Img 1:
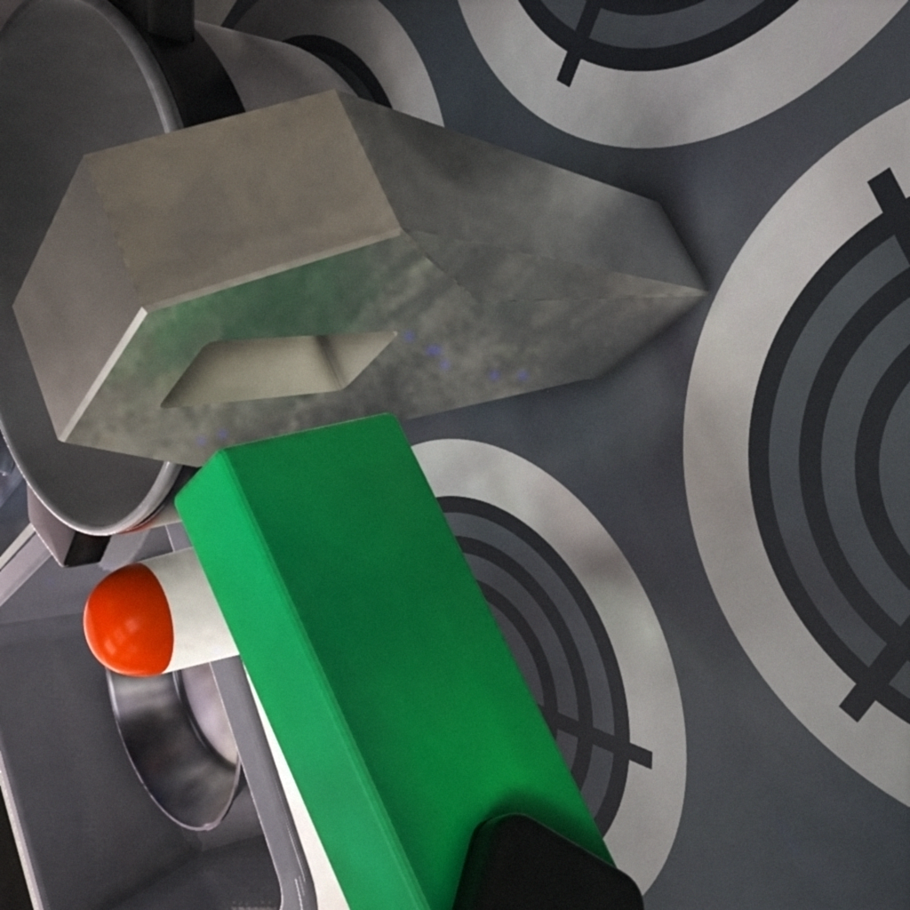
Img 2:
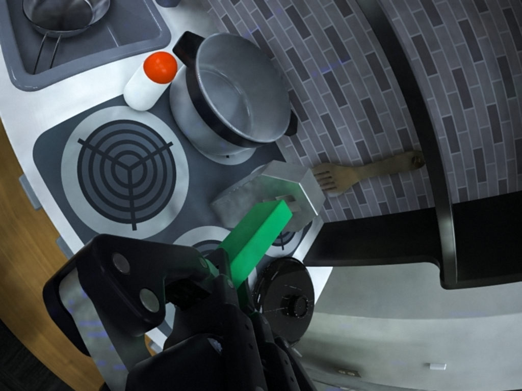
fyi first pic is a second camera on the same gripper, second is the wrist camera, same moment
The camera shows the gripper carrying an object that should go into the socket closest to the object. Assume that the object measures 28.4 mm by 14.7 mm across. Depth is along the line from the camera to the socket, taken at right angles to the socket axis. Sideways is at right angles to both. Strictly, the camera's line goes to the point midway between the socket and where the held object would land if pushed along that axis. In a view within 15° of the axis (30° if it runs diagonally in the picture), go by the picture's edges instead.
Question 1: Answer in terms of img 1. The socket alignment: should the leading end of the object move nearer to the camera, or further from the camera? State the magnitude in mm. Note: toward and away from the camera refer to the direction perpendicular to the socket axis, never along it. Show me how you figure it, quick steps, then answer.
Img 1: leading end at (286, 450), socket at (283, 368)
Img 2: leading end at (274, 208), socket at (281, 205)
Let g be the gap along the axis, d the offset away from img 1's camera, and s the offset to the right in img 1
s ≈ -3.8 mm
In img 1 it looks 10.0 mm out along the axis: 0.92 g + 0.4 d + 0.01 s = 10.0
In img 2 it looks -2.9 mm across the axis (right is positive): -1.0 d + 0.06 s = -2.9
Solving: g = 9.7 mm, d = 2.7 mm
Final answer: 2.7 mm nearer

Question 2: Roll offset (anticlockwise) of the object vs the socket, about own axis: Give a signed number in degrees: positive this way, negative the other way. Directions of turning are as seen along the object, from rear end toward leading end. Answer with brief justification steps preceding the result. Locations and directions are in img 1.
Across its leading end, its midline runs from (190, 472) to (368, 432)
Matched to the socket, that would run from (190, 472) to (368, 432)
So it's rolled about 0°
Final answer: 0

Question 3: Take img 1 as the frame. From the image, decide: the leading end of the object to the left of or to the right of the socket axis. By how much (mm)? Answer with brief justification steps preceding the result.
Leading end at (286, 450), socket at (283, 368)
Gap along the axis ≈ 9.7 mm
Pushed straight in, it lands at (259, 386)
Its miss has a component of 28.8 px to the left
Scale that way ≈ 7.67 px/mm
Offset = 28.8 / 7.67 = 3.8 mm
Final answer: 3.8 mm left

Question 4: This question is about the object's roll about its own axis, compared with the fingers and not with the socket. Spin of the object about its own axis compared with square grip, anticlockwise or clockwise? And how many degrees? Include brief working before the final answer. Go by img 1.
Across its leading end, its midline runs from (190, 472) to (368, 432)
Square in the fingers, that would run from (188, 475) to (371, 429)
So it's rolled about 3° clockwise
Final answer: 3 degrees clockwise

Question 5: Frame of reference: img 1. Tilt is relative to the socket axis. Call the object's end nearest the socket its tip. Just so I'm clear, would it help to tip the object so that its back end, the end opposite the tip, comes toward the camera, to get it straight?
Yes

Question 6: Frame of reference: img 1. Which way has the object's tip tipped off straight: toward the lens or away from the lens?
Toward the lens, by 3°.

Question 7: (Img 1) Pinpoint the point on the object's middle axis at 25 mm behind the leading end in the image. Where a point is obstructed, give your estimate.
(367, 626)

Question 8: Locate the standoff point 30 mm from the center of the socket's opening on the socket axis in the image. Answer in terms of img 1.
(371, 577)

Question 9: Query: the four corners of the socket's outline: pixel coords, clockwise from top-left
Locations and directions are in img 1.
(207, 341), (401, 330), (343, 390), (156, 409)

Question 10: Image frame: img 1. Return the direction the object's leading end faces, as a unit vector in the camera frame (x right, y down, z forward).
[-0.44, -0.88, 0.19]

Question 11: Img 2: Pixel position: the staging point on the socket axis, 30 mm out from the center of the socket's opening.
(262, 232)

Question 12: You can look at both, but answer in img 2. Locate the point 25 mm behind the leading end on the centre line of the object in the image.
(255, 232)

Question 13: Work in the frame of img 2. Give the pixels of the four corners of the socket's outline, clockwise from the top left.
(261, 200), (291, 193), (301, 210), (272, 215)

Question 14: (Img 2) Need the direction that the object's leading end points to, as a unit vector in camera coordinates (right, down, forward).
[0.53, -0.60, 0.60]

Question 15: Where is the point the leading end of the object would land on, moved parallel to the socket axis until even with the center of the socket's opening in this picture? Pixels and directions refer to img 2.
(279, 200)

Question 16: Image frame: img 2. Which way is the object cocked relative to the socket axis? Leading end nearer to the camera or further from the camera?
nearer
